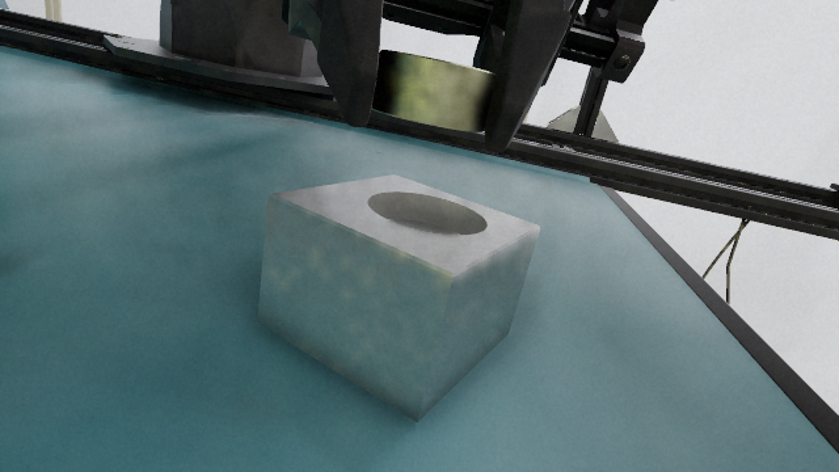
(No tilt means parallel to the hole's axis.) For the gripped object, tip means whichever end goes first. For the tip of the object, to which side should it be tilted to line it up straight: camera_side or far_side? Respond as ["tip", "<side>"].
["tip", "far_side"]
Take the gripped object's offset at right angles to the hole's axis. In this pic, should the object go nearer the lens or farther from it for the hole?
Nearer
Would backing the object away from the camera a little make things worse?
Yes
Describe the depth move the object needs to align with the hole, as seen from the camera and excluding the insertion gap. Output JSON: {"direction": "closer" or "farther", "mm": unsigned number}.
{"direction": "closer", "mm": 4}
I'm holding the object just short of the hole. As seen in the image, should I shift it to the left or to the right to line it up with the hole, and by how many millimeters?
To the right, 4 mm
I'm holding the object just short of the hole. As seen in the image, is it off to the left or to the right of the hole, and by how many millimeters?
To the left, 4 mm
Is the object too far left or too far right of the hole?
left
